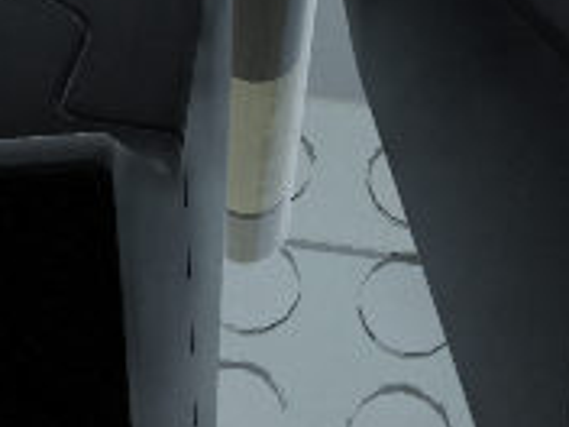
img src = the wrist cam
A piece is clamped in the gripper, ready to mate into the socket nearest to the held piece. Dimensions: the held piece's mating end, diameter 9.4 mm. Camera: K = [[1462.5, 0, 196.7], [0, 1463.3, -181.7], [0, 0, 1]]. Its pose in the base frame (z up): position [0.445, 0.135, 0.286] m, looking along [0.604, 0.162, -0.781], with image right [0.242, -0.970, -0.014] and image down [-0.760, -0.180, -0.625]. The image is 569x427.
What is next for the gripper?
Shift the piece 1.7 mm towards the camera. Then guide it straight in.
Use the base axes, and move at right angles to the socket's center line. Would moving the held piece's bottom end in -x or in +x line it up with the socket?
-x
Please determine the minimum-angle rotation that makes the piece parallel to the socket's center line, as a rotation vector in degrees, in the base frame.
[-1, -1, 0]
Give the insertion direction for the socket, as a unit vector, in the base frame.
[0.00, 0.00, -1.00]
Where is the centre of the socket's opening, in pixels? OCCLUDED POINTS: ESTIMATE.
(249,280)
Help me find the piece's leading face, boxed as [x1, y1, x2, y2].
[203, 188, 288, 269]
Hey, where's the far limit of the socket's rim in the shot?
(251,232)
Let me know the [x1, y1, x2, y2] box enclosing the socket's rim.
[200, 232, 299, 329]
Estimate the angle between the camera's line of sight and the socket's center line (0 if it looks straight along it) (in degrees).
21
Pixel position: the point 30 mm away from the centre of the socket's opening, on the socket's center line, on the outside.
(253,168)
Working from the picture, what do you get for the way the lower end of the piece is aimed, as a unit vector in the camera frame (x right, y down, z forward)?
[0.00, 0.63, 0.78]
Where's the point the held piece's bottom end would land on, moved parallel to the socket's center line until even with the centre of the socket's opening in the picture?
(244,266)
